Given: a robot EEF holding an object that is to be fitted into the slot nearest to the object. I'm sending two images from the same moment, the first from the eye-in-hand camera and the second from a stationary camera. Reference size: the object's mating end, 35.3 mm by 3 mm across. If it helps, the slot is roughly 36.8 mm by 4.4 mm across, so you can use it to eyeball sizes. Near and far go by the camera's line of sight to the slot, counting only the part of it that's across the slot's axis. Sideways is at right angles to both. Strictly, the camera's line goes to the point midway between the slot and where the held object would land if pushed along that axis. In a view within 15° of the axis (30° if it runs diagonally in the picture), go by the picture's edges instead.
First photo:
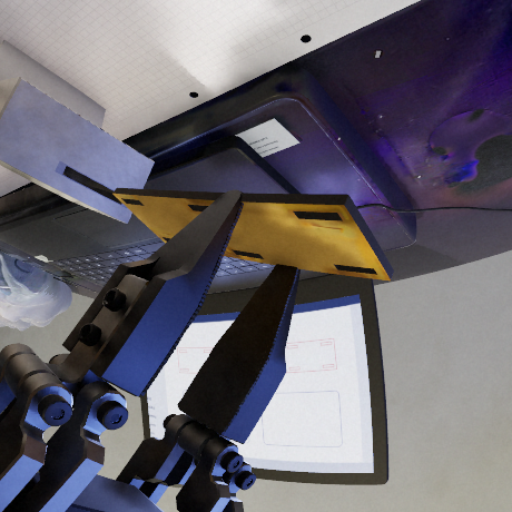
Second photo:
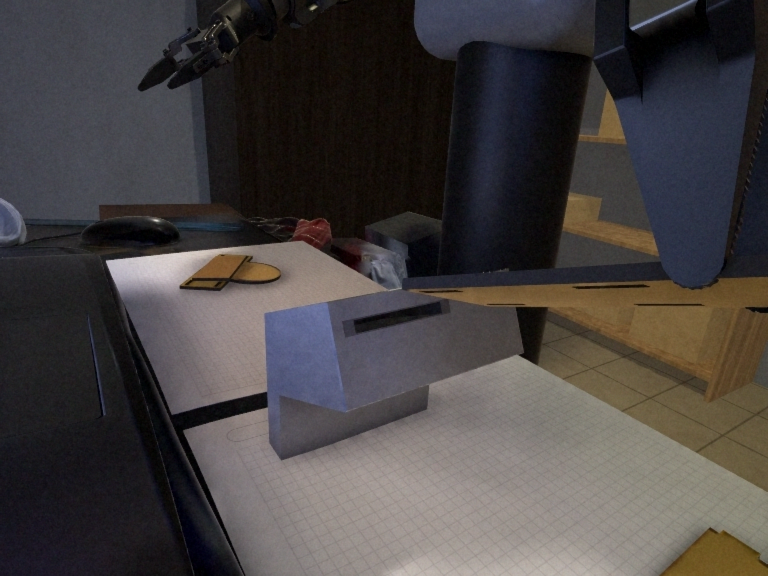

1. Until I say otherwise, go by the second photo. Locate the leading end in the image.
(448, 293)
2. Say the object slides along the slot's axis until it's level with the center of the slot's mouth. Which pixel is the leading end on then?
(382, 302)
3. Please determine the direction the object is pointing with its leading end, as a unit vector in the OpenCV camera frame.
[-0.62, 0.03, 0.78]
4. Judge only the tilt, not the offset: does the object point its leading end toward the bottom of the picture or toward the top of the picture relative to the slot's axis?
up
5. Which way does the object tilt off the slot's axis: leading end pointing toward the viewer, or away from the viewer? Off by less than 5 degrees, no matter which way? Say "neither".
toward
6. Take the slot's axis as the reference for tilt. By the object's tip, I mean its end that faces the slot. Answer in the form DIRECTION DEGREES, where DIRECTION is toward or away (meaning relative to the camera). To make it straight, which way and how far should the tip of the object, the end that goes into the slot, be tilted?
away 6
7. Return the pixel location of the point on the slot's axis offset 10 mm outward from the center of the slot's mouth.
(417, 315)
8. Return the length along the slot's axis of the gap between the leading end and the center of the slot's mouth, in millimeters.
35 mm
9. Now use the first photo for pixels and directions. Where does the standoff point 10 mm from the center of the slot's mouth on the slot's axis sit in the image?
(105, 189)
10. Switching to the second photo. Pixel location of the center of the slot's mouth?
(400, 316)
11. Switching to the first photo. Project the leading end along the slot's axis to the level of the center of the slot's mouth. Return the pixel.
(99, 202)
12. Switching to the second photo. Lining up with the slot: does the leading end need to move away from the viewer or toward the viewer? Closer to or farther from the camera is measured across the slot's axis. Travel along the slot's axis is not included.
away
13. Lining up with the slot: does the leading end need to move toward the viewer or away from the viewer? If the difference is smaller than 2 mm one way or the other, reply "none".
away
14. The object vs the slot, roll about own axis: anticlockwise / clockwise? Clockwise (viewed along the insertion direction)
clockwise
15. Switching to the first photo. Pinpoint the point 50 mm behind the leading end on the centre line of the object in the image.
(226, 228)
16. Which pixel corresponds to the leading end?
(142, 217)
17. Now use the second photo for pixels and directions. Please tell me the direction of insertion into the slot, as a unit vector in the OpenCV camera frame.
[-0.53, 0.10, 0.84]
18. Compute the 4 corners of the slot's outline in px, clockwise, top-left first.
(353, 320), (439, 301), (442, 313), (355, 333)
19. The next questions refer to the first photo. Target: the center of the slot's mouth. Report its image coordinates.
(95, 186)
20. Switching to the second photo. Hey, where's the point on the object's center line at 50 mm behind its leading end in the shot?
(634, 289)
